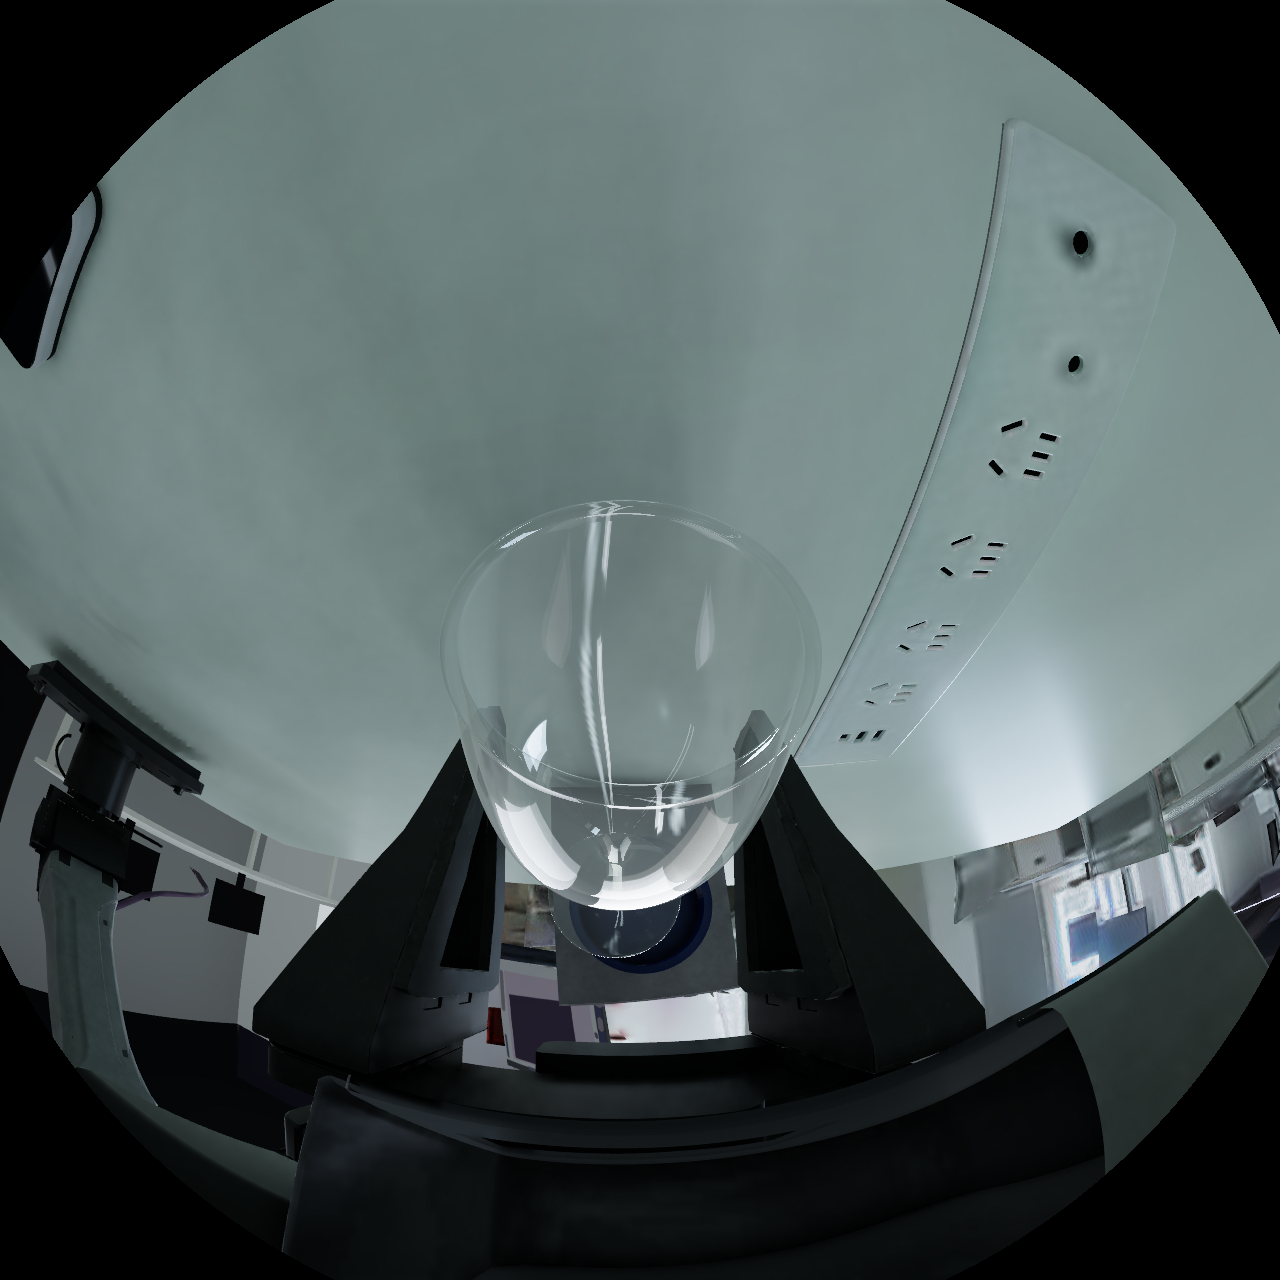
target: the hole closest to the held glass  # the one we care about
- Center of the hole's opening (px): (642, 904)
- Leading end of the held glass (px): (614, 894)
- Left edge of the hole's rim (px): (578, 901)
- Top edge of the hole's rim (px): (642, 844)
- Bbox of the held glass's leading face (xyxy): [548, 833, 680, 958]
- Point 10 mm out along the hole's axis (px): (645, 902)

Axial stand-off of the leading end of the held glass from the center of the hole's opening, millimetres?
Hard to tell from nearly end-on: about 5 to 34 mm. A side view would settle it.
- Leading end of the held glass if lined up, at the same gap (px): (646, 901)
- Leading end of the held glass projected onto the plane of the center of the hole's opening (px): (612, 897)

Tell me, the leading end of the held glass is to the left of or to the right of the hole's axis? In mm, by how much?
16.3 mm left

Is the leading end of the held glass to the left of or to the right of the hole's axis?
Left

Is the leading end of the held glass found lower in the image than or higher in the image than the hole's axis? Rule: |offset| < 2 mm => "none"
Higher

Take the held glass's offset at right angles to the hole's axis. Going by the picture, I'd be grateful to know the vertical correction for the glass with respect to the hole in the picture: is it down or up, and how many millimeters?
Down, 3.4 mm

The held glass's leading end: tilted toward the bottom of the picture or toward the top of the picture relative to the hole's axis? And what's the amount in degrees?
2° down

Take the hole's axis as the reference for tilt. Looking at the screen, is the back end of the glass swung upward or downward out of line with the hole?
upward

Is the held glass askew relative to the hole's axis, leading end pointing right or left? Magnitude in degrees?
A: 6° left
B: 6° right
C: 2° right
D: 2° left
B

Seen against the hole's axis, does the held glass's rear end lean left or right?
Left
